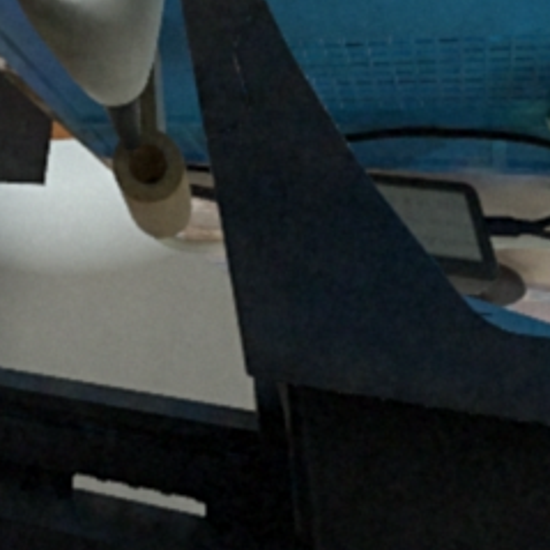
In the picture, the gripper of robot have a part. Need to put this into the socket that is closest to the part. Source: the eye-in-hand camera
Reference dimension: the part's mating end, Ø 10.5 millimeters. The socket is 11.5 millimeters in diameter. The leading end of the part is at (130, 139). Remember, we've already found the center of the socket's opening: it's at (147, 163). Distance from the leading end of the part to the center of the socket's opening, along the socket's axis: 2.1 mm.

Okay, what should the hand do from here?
Swing the part's back end 2 degrees left and 2 degrees towards the camera, pivoting on its leading end. Move the part 2.5 mm right and 7.1 mm towards the camera. Then push it straight in.

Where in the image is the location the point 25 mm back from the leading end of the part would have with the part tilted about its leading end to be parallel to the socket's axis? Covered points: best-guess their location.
(118, 105)

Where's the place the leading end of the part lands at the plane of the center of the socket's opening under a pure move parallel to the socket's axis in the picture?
(131, 142)
